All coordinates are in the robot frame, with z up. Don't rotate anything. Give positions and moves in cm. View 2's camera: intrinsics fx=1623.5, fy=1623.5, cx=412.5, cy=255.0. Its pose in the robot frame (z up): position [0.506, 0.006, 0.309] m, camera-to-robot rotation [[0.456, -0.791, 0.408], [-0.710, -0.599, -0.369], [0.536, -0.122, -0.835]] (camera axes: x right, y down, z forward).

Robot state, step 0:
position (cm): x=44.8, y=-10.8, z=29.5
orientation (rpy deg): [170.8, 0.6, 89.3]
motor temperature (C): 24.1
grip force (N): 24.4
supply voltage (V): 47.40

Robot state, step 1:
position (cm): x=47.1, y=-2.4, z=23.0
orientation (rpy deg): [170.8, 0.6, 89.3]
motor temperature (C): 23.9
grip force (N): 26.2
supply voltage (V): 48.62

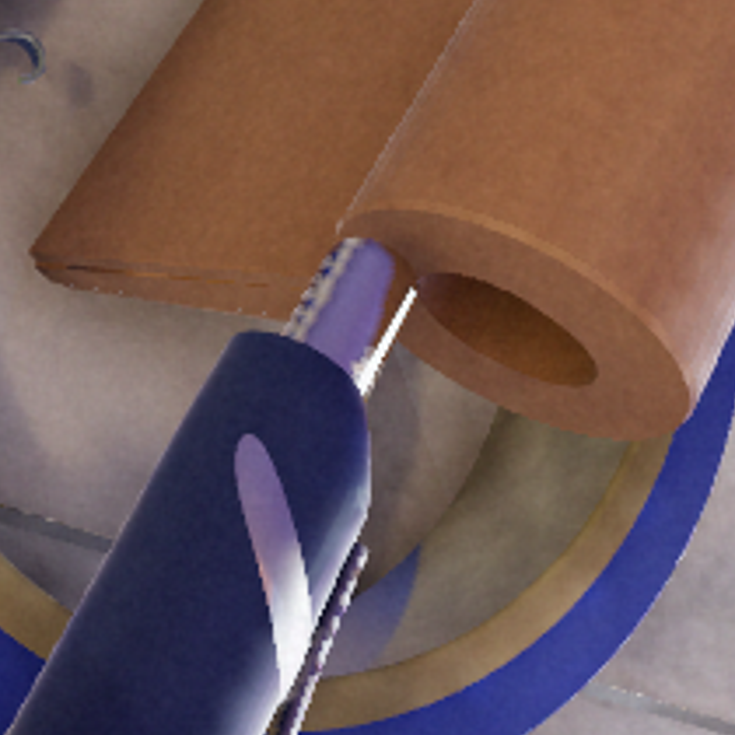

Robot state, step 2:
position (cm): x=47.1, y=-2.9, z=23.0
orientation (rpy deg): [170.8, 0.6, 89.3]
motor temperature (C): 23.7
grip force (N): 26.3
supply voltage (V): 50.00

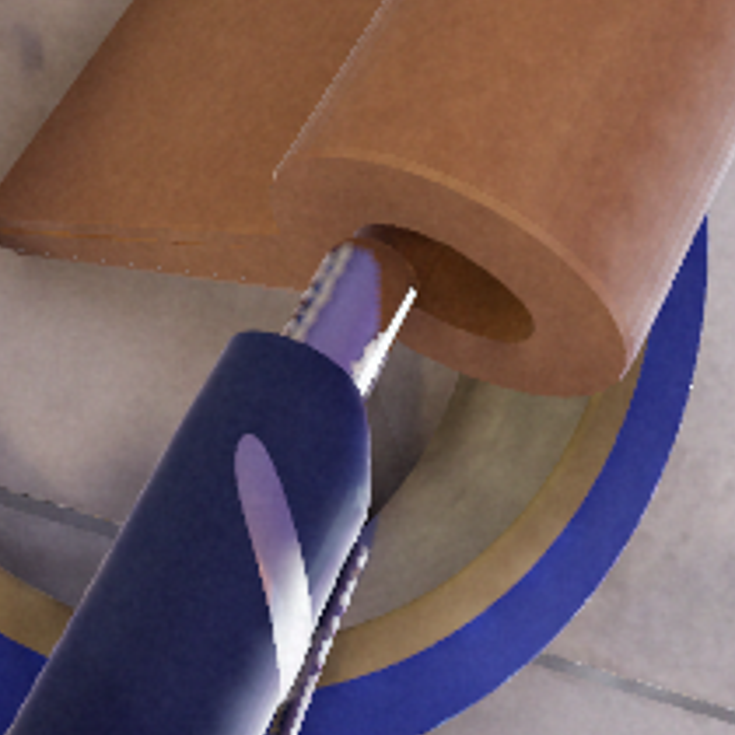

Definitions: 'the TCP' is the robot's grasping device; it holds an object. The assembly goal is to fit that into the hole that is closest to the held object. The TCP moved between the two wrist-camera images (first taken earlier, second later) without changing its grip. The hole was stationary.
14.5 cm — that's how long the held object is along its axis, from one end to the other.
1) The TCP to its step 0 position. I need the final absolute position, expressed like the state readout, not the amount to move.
x=44.8, y=-10.8, z=29.5
